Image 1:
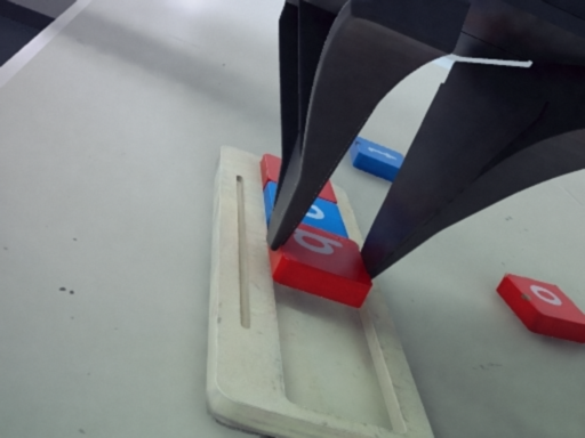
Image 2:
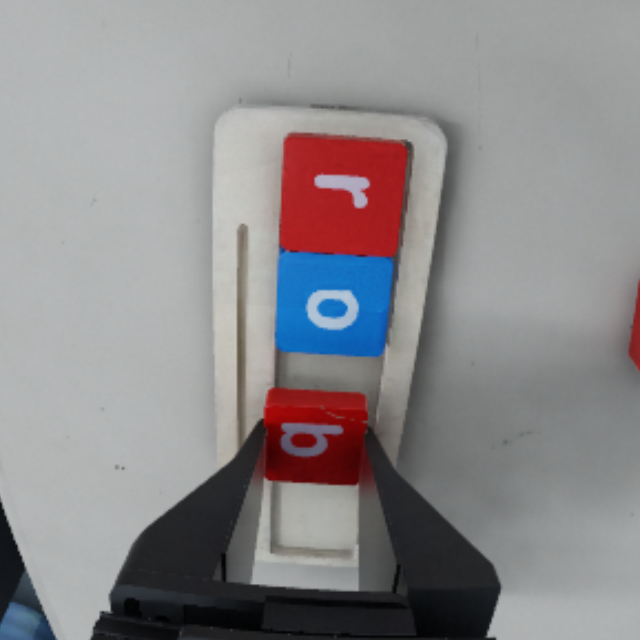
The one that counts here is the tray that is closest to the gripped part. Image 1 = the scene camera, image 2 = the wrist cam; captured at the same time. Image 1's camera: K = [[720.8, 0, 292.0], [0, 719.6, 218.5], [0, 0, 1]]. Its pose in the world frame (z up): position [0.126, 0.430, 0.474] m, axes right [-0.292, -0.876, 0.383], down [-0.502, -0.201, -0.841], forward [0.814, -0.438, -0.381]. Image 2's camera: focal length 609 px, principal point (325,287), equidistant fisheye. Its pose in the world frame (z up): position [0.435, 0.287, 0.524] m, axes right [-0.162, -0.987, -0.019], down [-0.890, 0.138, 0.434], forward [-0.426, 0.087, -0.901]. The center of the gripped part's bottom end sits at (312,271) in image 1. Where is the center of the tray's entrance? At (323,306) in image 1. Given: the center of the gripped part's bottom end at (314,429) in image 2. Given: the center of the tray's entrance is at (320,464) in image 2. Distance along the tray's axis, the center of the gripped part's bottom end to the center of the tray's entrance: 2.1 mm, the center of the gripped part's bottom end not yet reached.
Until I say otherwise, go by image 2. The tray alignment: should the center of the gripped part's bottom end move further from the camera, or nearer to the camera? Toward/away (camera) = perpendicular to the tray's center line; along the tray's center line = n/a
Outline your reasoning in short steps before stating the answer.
Image 2: leading end at (314,429), tray at (320,464)
Image 1: leading end at (312,271), tray at (323,306)
Let g be the gap along the axis, d the offset away from image 2's camera, and s the offset to the right in image 2
s ≈ -2.5 mm
In image 2 it looks -11.1 mm out along the axis: 0.67 g + 0.74 d + 0.01 s = -11.1
In image 1 it looks 8.7 mm out along the axis: 0.89 g - 0.43 d + 0.18 s = 8.7
Solving: g = 2.1 mm, d = -16.9 mm
=> Further
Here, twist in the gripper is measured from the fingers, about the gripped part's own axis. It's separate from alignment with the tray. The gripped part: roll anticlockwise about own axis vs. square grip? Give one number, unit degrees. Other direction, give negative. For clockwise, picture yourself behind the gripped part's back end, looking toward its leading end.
1
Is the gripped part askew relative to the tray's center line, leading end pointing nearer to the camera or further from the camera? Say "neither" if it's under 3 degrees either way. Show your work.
If it were straight, the gripped part would be seen about 39° from end-on
It's seen about 39° from end-on
Its back end leans 39 - 39 = 0°
=> neither
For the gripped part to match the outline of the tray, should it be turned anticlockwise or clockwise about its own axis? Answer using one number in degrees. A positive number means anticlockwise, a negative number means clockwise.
-1
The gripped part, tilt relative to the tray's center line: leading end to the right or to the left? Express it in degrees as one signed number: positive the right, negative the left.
0
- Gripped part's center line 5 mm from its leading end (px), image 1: (317,259)
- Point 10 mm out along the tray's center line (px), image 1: (336,281)
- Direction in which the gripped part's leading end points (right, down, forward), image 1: [-0.39, 0.84, 0.37]
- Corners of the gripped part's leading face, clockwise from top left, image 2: (266,386), (368,392), (358,468), (266,462)
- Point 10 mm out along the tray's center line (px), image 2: (320,484)
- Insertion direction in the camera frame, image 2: [0.02, -0.43, 0.90]
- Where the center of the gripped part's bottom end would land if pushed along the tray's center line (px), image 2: (315,425)
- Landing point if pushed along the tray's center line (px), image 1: (309,276)
